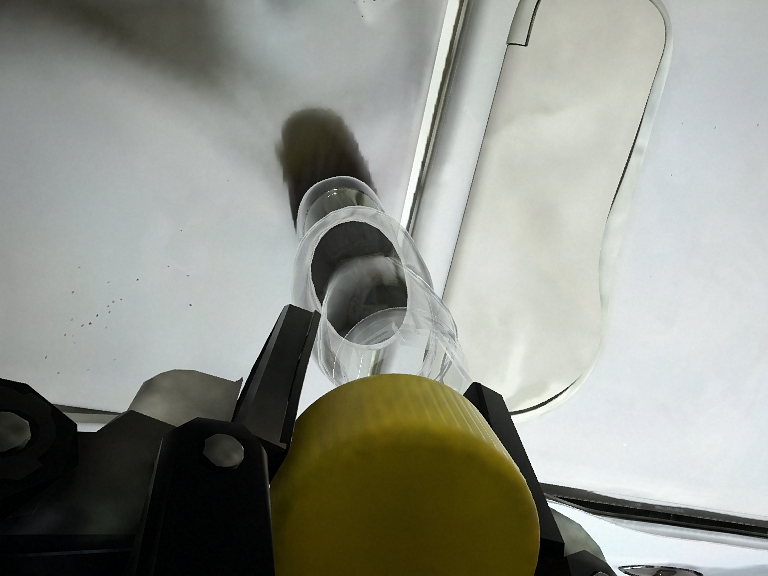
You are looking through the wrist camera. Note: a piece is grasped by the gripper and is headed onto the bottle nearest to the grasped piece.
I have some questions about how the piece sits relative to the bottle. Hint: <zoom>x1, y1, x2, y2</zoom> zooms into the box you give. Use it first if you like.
<zoom>120, 120, 570, 570</zoom>
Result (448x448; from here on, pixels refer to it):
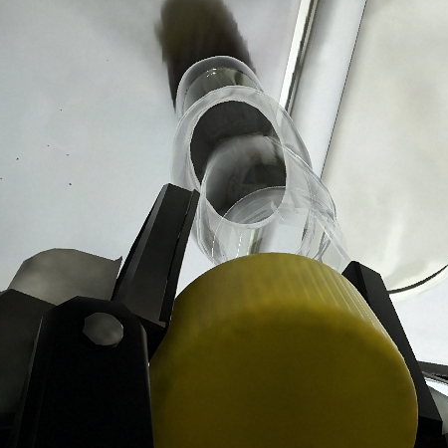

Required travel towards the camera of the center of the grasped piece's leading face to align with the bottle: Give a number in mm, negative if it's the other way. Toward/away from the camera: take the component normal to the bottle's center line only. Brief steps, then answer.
Leading end at (266, 359), bottle at (291, 281)
Gap along the axis ≈ 30.5 mm
Pushed straight on, it lands at (247, 275)
Its miss has a component of 19.9 px nearer to the camera
Scale that way ≈ 4.27 px/mm
Offset = 19.9 / 4.27 = 4.7 mm
Final answer: -4.7
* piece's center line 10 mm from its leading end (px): (277, 403)
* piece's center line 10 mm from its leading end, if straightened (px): (277, 403)
